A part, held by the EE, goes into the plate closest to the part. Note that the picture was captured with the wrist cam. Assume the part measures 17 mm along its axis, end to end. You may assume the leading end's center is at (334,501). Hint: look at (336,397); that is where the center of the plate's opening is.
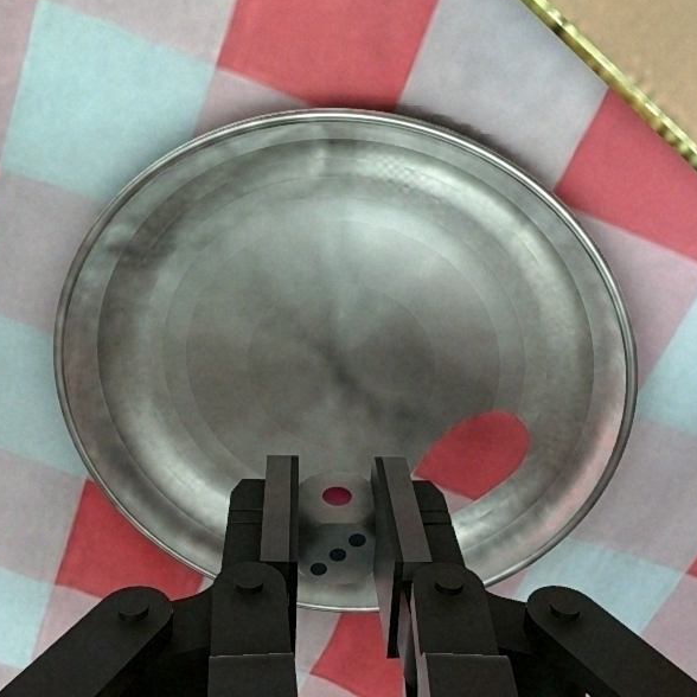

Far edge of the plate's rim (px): (302,606)
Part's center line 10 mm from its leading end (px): (336,532)
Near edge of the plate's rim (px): (380,124)
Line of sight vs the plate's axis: 30°
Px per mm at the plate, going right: 4.2
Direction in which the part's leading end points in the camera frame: [-0.04, -0.47, 0.88]
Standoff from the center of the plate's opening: 21.4 mm
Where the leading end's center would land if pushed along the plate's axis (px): (342,448)
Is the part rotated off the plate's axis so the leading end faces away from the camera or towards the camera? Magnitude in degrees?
2° towards
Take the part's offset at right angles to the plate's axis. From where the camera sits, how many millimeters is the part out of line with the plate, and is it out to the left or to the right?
3.5 mm, to the right
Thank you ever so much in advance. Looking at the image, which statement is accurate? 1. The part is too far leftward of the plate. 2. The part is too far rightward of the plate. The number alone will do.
2
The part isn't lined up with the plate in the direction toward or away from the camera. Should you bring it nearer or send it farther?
Nearer
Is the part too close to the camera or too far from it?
Too far
